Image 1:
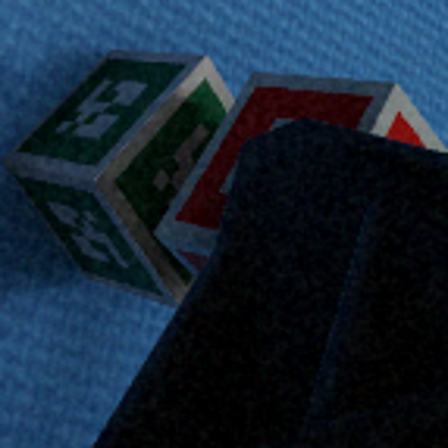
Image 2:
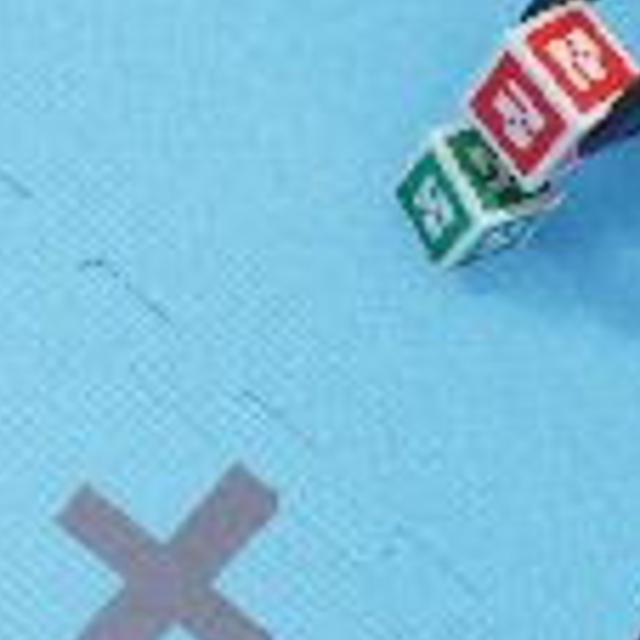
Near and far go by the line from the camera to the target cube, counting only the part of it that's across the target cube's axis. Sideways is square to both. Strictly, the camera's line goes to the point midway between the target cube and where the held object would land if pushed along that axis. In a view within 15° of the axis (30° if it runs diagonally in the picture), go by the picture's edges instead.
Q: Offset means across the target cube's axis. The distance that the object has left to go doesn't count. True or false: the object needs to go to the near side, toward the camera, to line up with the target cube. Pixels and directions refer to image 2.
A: True

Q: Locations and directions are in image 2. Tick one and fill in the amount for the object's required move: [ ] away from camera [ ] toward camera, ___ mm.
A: Toward camera, 2.3 mm

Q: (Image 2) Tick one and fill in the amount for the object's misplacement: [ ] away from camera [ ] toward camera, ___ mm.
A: Away from camera, 2.3 mm

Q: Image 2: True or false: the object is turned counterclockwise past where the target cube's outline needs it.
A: True
